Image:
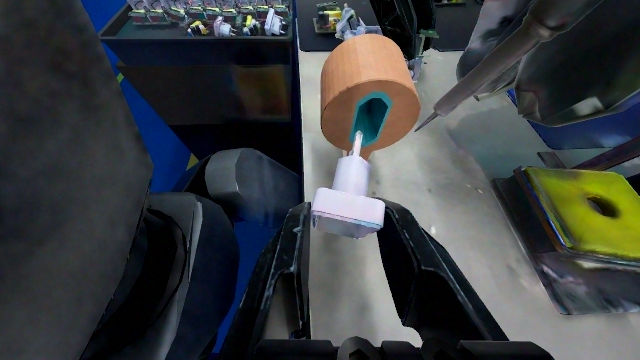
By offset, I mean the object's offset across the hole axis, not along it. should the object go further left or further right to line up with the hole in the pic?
further right
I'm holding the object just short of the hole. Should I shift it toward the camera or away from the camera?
I should shift it away from the camera.
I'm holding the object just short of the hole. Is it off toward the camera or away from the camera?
It's off toward the camera.
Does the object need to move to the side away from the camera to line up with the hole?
Yes
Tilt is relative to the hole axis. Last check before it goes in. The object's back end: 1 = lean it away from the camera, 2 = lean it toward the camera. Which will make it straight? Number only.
2
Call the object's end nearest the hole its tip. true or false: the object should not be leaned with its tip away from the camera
false
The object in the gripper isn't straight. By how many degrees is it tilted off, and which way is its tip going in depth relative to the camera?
3°, tip toward the camera
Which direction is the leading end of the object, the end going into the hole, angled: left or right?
right
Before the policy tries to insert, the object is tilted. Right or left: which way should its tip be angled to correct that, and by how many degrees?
Left, 14 degrees
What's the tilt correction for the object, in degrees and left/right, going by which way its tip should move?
14° left
